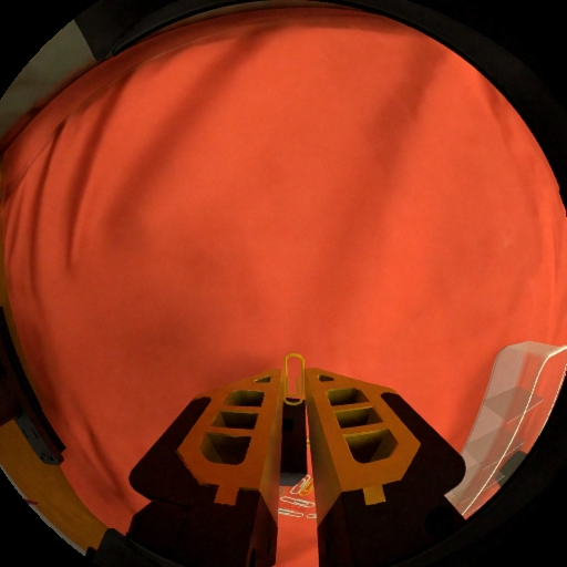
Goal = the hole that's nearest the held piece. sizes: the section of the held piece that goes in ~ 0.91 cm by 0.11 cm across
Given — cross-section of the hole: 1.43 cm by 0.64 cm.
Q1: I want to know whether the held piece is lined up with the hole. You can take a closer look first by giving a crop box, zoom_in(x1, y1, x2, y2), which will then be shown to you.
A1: zoom_in(250, 340, 370, 460)
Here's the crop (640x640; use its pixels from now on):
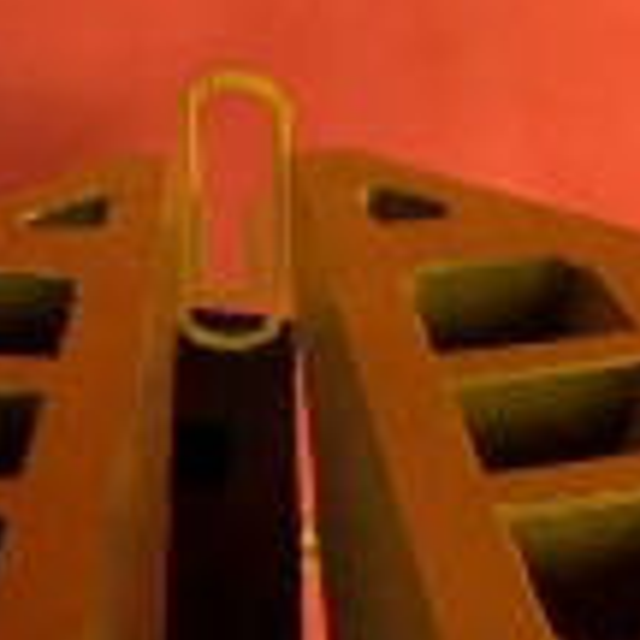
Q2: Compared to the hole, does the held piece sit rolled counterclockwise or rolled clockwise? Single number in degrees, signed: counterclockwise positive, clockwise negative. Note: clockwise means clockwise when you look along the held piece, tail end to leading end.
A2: -4
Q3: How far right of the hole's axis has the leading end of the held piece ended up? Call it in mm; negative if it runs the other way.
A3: 3
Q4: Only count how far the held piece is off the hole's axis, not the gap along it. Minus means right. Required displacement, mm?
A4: 3 mm
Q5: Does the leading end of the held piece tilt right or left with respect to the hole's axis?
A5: right
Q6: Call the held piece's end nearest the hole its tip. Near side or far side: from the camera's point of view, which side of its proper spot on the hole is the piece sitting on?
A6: Far side
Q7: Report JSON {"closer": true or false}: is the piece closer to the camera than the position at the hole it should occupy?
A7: {"closer": false}
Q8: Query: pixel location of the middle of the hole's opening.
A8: x=150, y=448
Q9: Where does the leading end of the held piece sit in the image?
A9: x=229, y=345
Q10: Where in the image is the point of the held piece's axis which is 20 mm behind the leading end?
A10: x=224, y=208
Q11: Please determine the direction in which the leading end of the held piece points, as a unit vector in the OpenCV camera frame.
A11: [0.05, 0.88, 0.47]
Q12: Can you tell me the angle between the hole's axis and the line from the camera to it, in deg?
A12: 29
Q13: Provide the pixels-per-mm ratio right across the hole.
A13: 11.9
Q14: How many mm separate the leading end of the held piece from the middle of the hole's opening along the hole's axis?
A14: 4 mm
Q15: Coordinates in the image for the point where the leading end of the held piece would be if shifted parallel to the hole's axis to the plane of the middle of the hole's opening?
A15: x=221, y=366
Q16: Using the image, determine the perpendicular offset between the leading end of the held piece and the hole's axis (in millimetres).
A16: 11
